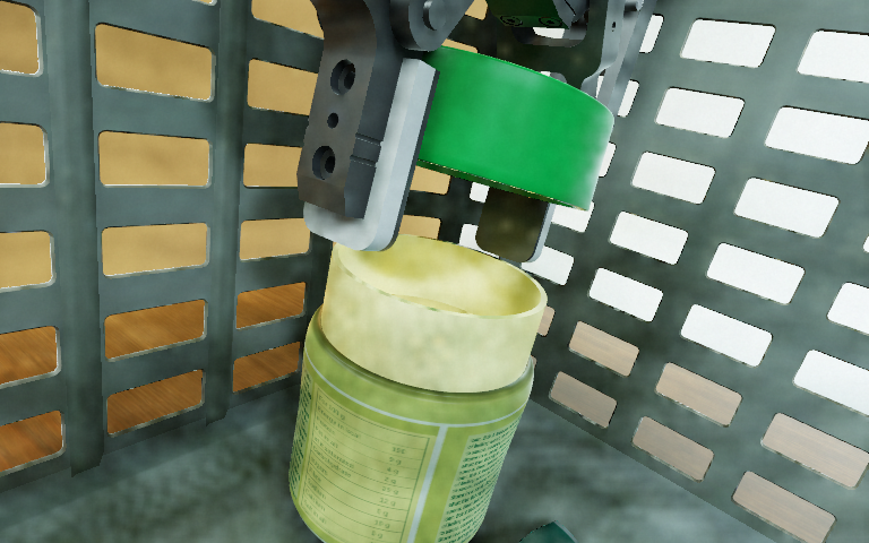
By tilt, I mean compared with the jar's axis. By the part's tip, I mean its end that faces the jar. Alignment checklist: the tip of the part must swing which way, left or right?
right
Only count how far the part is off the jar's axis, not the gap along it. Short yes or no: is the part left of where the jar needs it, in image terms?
Yes
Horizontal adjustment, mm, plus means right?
0.7 mm
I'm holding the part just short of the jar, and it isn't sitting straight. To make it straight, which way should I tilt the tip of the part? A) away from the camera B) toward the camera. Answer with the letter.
A
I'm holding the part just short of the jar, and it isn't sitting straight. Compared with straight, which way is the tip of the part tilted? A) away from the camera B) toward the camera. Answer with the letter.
B
